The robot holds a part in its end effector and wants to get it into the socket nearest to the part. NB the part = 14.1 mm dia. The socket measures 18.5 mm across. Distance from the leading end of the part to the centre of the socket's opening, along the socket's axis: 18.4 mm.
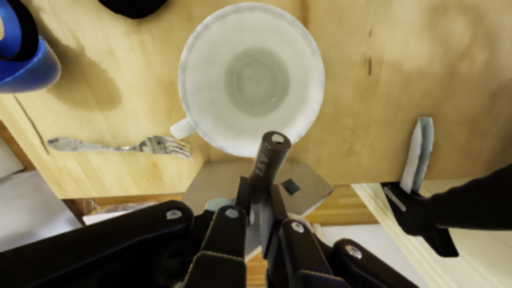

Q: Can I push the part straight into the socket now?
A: Not yet. Move the part 0.4 cm left and 0.7 cm towards the camera. Then slide it straight in.
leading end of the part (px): (254, 195)
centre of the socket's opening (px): (241, 215)
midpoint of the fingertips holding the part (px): (255, 192)
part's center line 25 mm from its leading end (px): (263, 172)
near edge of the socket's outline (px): (236, 228)
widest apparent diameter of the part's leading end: 22 px
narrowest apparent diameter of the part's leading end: 19 px
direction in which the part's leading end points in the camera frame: [-0.22, 0.72, 0.65]
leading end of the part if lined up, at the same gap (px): (245, 202)
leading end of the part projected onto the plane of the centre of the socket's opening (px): (249, 208)
